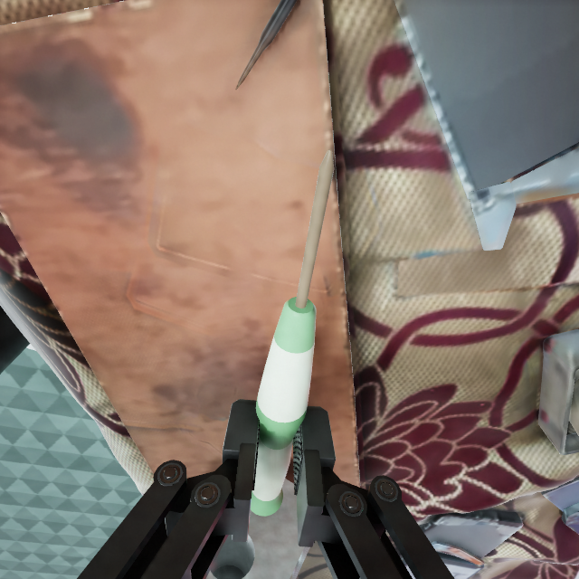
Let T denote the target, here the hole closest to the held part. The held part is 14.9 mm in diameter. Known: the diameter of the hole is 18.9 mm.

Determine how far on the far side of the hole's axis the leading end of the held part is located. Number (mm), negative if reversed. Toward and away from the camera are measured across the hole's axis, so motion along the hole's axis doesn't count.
12
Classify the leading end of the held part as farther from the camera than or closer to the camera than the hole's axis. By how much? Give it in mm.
12 mm farther
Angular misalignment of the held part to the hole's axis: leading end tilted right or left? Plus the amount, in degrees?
1 deg right
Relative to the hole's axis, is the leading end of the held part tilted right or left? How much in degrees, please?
1 deg right
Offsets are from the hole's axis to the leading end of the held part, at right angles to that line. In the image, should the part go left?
Yes
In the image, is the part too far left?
No
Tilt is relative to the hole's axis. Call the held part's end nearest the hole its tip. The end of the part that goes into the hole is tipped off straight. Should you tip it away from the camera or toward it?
toward
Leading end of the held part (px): (264, 496)
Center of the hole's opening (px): (231, 553)
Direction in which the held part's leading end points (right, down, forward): [-0.12, 0.77, 0.62]
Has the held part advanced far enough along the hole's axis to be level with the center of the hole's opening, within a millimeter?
No
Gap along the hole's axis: 22 mm
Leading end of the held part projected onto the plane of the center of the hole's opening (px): (258, 525)
